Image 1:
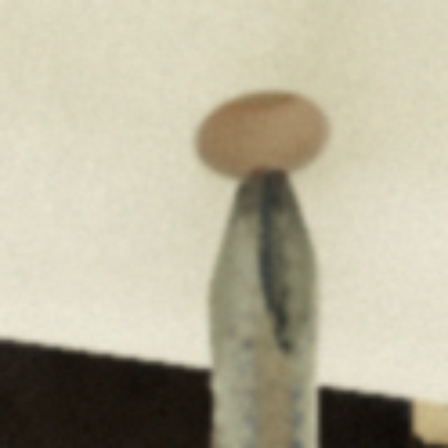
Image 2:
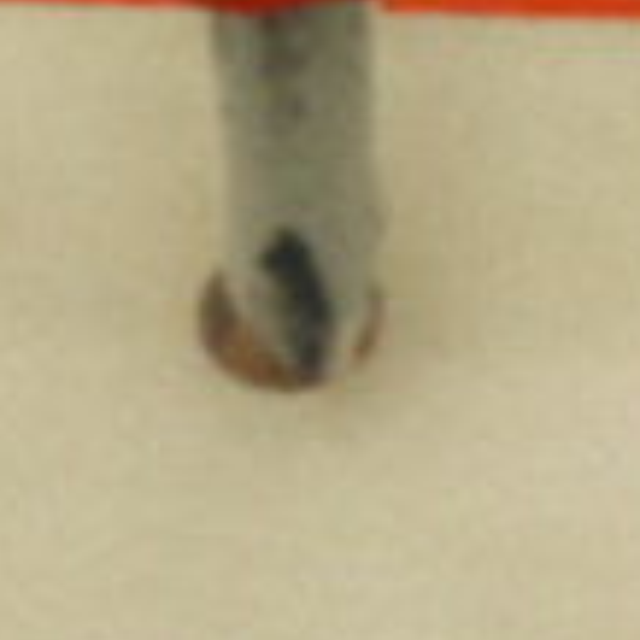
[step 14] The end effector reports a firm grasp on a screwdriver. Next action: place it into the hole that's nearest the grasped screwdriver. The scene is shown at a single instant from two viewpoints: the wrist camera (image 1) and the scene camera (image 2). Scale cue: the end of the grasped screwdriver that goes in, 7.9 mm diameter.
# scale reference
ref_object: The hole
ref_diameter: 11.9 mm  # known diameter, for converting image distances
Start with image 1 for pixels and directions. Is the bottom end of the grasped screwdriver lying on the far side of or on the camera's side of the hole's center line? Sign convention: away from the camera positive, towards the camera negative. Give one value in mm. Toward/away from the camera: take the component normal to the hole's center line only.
5
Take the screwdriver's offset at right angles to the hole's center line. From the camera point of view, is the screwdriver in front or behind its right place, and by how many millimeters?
Behind, 5 mm
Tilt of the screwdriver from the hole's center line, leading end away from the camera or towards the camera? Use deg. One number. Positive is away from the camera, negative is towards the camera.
1
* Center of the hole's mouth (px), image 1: (261,138)
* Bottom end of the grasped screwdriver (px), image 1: (264,178)
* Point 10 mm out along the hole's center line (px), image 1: (261,228)
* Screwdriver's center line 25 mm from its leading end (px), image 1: (264,401)
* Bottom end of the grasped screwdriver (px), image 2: (311,358)
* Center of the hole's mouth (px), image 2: (289,314)
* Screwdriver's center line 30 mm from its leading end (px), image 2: (296,94)
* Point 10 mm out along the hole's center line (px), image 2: (284,236)
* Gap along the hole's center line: 1 mm
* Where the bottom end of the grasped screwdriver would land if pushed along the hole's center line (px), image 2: (311,366)
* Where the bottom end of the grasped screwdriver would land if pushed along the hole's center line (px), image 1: (264,168)
